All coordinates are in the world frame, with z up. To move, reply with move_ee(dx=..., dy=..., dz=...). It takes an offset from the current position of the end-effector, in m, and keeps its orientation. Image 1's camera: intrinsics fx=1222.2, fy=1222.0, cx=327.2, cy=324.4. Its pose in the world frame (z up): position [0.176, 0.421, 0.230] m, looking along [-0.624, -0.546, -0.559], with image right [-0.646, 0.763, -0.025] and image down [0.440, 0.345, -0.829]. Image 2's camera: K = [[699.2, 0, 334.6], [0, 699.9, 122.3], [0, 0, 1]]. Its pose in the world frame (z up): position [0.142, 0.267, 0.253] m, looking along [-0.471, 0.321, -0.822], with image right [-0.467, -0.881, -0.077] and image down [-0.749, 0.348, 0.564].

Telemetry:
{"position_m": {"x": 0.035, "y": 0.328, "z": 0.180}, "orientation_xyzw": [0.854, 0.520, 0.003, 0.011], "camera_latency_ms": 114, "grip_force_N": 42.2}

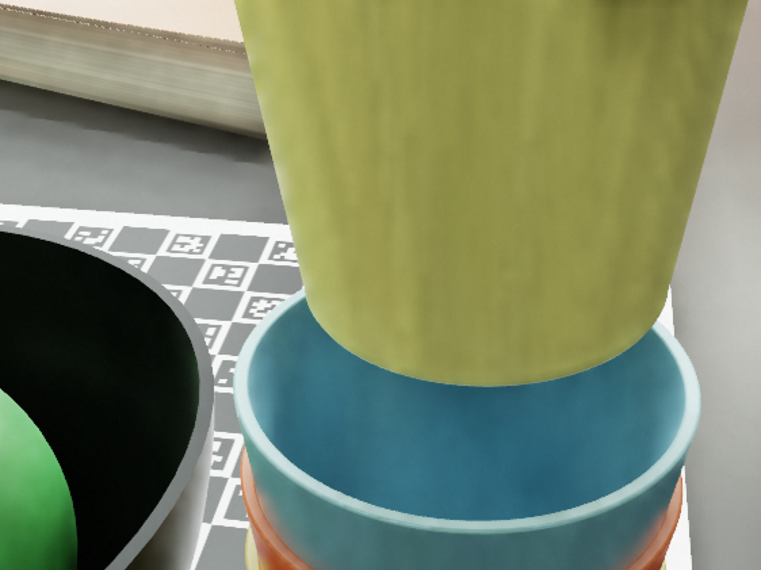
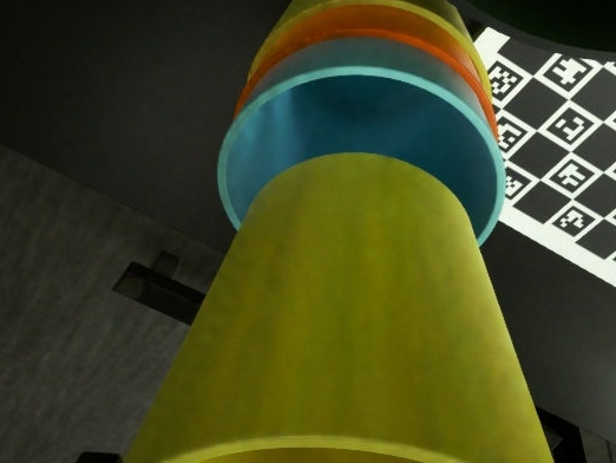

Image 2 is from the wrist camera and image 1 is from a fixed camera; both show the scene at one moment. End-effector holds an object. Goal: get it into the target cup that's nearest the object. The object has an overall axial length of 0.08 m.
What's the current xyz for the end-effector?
{"x": 0.035, "y": 0.328, "z": 0.180}
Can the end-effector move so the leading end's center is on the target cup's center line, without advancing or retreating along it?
move_ee(dx=0.003, dy=-0.001, dz=0.000)
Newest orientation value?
[0.854, 0.520, 0.003, 0.011]
